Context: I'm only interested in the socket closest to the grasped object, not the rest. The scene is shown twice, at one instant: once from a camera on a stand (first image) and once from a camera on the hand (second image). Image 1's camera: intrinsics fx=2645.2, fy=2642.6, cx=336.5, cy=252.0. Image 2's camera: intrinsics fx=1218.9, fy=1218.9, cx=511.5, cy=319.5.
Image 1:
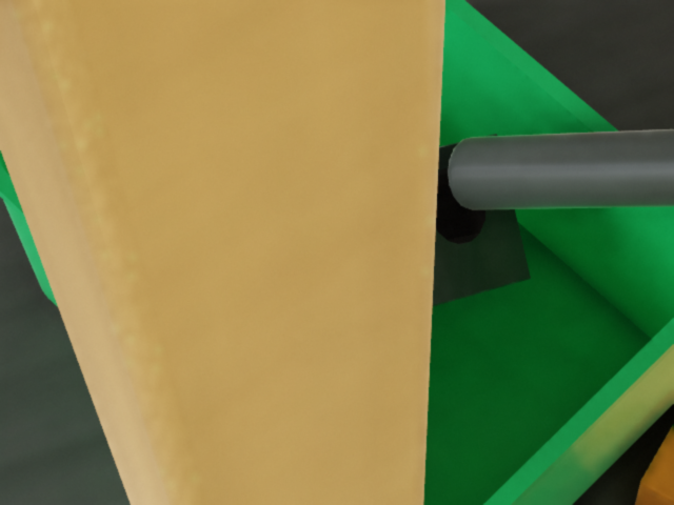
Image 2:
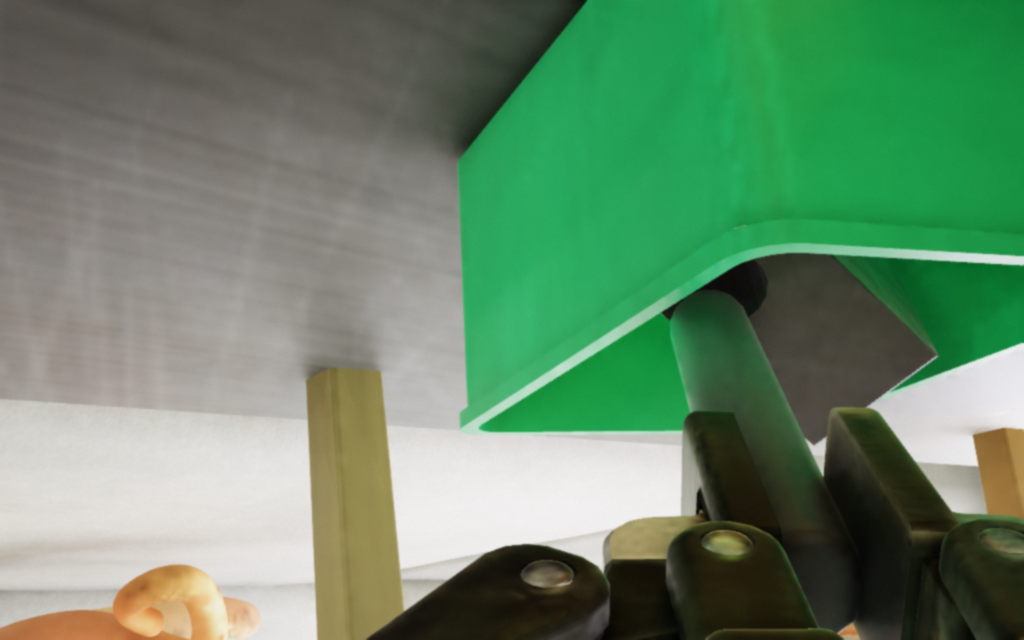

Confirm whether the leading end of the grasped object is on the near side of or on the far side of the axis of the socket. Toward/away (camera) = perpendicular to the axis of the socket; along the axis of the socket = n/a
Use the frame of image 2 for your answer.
Far side
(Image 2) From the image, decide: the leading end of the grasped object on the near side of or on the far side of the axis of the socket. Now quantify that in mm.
Far side, 4 mm
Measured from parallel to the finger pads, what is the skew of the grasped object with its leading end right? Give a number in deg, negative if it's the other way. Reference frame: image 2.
+1.1
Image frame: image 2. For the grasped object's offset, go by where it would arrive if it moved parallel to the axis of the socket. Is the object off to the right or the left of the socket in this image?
The left
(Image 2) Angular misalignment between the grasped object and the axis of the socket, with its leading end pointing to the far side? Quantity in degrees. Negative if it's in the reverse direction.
+13.2
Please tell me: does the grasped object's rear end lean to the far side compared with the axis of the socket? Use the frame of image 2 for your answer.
No
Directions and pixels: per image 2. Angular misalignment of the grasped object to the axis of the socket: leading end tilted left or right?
Left
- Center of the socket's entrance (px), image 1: [456, 205]
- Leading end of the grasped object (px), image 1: [465, 173]
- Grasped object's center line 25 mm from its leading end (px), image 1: [561, 170]
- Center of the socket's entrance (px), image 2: [725, 288]
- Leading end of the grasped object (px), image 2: [708, 324]
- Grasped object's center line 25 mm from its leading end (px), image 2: [723, 366]
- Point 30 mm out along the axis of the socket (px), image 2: [746, 369]
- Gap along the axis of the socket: 6 mm
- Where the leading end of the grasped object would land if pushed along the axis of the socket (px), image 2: [704, 309]
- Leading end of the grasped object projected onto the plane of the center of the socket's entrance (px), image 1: [448, 177]
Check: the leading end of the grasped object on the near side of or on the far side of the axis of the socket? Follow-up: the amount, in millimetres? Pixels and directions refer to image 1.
Near side, 1 mm
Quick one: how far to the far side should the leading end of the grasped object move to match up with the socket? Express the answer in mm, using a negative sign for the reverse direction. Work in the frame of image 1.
+1
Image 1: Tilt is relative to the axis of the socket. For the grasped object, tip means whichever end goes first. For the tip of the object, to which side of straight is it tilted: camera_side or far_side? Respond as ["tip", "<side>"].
["tip", "camera_side"]
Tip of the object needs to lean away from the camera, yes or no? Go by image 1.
Yes
